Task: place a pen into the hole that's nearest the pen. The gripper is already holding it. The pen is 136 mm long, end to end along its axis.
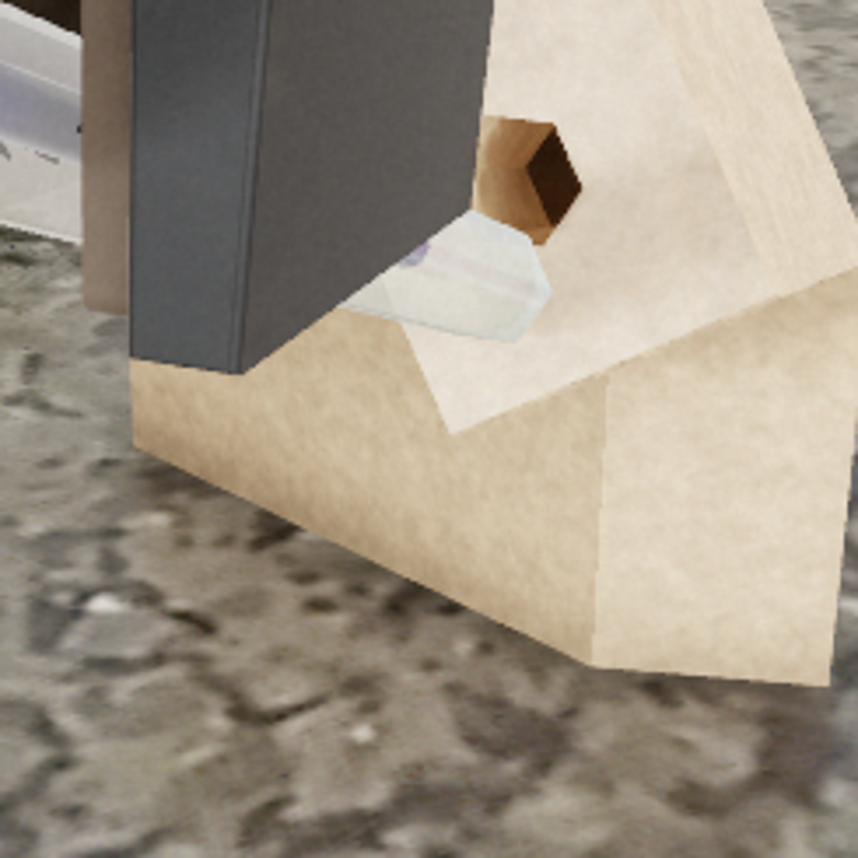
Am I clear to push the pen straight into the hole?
Not yet. Tilt the pen's rear end 9° down in the image and 4° farther from the camera, pivoting on its leading end. Move the pen 7 mm up in the image and 2 mm closer to the camera. Then guide it straight in.

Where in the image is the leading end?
[493, 285]

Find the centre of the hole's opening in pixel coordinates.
[514, 181]

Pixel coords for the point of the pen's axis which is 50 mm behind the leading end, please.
[191, 186]

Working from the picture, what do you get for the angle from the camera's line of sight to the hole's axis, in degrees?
17°

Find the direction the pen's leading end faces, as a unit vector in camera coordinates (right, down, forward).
[0.08, 0.04, 1.00]

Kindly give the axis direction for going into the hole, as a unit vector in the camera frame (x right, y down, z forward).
[0.13, -0.12, 0.99]

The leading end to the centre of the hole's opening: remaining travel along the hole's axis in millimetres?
2 mm

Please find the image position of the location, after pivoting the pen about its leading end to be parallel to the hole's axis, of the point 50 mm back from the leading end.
[148, 364]

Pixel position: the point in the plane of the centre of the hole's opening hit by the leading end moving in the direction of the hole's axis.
[503, 283]
